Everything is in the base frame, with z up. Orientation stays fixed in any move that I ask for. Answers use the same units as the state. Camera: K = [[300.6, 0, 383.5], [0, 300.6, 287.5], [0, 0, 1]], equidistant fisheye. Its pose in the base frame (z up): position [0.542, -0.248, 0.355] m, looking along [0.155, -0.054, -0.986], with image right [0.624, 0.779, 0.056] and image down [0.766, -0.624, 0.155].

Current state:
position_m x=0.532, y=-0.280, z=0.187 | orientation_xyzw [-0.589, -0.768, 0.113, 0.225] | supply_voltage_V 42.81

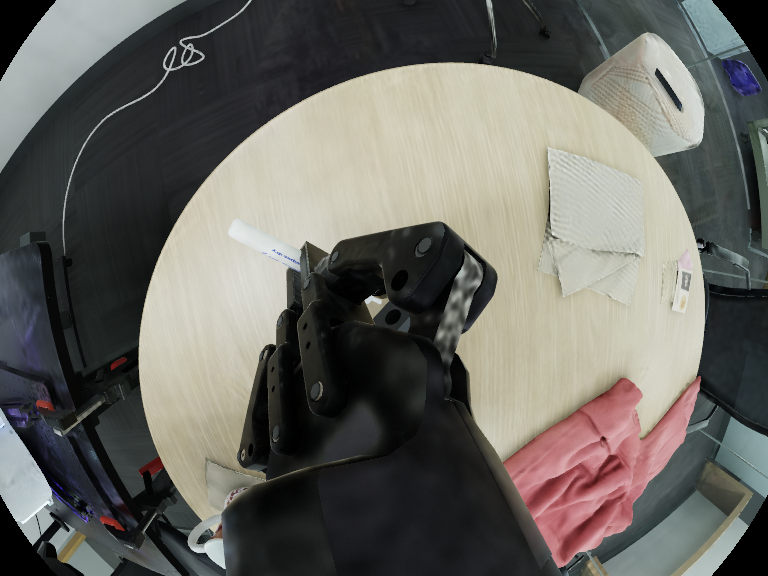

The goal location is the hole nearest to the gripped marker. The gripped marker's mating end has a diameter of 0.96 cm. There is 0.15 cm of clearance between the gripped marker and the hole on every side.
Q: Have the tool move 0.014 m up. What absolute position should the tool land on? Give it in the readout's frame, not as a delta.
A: x=0.532, y=-0.280, z=0.201
